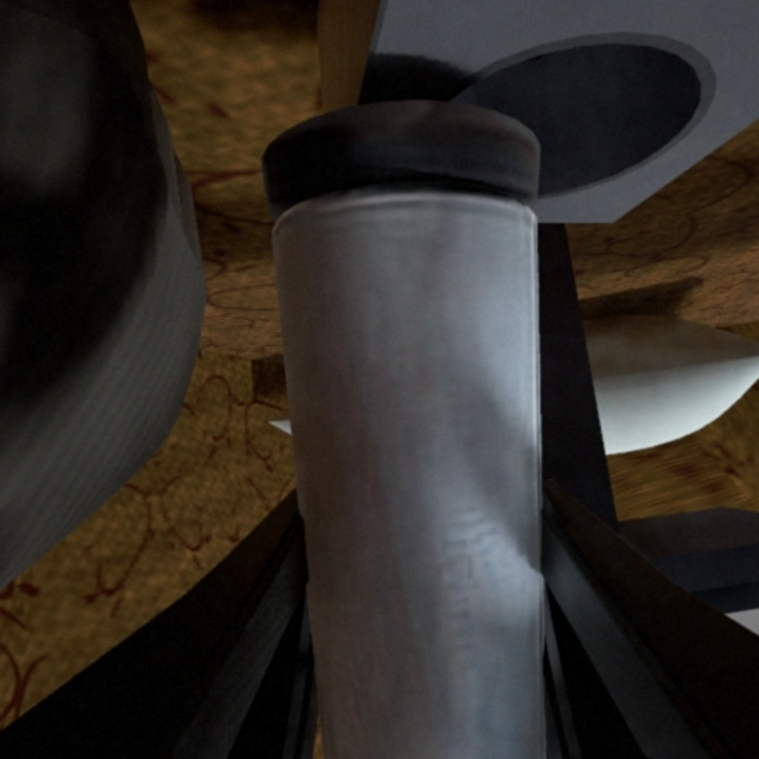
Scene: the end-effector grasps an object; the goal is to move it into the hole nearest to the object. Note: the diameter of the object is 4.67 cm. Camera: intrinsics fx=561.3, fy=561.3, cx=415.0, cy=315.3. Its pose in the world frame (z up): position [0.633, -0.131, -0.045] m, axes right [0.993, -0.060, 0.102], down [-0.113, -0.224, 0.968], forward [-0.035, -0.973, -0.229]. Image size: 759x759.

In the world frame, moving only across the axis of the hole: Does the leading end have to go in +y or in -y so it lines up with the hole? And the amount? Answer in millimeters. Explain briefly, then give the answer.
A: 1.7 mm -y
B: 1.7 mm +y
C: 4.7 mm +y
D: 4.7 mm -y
Move right ≈ 26.9 mm, along [0.99, 0.12, 0.00]
Move away from the camera ≈ 8.0 mm, along [0.12, -0.99, 0.00]
y: 26.9 × 0.12 + 8.0 × -0.99 = -4.7 mm
So: D
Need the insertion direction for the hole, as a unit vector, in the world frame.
[0.00, 0.00, -1.00]
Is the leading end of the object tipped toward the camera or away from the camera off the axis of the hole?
toward
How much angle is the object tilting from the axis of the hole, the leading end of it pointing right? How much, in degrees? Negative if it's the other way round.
3
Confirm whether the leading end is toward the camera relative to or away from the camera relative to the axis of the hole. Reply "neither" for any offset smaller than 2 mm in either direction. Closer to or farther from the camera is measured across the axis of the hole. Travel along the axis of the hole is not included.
toward
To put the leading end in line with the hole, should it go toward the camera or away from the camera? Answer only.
away
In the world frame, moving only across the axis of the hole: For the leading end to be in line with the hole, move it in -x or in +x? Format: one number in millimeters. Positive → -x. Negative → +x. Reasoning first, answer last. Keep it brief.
Move right ≈ 26.9 mm, along [0.99, 0.12, 0.00]
Move away from the camera ≈ 8.0 mm, along [0.12, -0.99, 0.00]
x: 26.9 × 0.99 + 8.0 × 0.12 = 27.6 mm
So: -27.6
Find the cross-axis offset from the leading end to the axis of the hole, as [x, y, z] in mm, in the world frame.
[27.7, -4.7, 0.0]
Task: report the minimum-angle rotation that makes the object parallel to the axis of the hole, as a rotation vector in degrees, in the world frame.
[-5, 3, 0]
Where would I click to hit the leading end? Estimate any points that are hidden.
(401, 170)
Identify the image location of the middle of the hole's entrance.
(553, 138)
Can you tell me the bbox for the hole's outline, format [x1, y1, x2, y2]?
[420, 43, 700, 197]
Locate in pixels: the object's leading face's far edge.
(423, 212)
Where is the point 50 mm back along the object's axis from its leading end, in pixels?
(420, 468)
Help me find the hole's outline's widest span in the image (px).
289 px
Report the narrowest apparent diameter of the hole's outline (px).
137 px
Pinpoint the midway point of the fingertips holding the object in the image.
(419, 516)
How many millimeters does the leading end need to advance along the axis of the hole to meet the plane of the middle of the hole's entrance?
5.1 mm
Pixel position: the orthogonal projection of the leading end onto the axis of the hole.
(557, 164)
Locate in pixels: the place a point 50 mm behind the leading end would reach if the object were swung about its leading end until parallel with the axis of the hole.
(433, 469)
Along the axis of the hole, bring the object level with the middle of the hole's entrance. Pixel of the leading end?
(399, 143)
